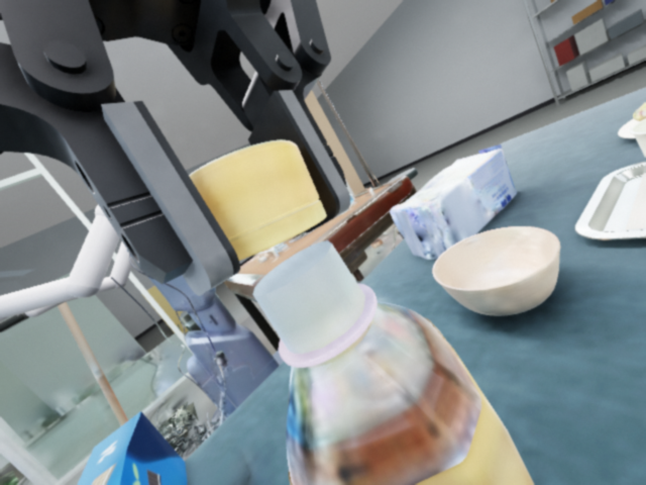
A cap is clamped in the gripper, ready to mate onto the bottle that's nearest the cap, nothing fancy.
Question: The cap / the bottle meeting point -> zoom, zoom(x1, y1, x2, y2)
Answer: zoom(160, 70, 420, 330)
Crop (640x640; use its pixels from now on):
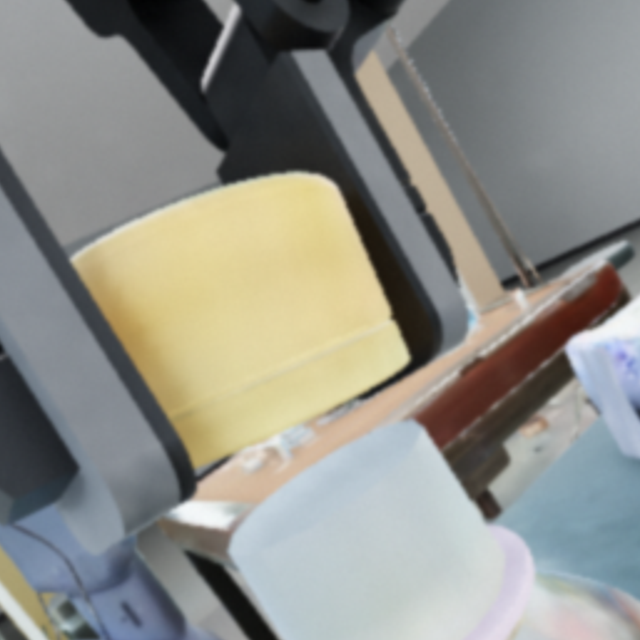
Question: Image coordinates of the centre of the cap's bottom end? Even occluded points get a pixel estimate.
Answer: (278,416)
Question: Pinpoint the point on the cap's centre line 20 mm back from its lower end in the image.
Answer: (197,246)
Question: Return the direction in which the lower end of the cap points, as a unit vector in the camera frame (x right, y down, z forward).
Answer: [0.39, 0.90, 0.18]
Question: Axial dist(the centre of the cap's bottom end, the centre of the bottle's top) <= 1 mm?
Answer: No
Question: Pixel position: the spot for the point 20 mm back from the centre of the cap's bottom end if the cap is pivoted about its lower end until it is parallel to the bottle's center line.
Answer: (173,257)
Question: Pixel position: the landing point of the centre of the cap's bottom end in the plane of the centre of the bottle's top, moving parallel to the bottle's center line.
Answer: (326,488)
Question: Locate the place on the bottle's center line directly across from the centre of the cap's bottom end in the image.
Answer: (279,413)
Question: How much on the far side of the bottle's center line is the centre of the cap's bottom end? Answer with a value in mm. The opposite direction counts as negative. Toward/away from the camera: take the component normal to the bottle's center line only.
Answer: -2.7
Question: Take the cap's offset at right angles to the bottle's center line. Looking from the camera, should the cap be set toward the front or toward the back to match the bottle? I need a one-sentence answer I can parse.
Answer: It should be set toward the back.
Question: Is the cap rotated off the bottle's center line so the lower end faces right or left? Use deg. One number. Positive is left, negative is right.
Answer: +8
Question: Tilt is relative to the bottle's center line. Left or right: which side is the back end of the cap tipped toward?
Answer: Right
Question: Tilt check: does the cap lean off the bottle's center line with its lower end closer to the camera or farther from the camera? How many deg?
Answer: Closer, 1°
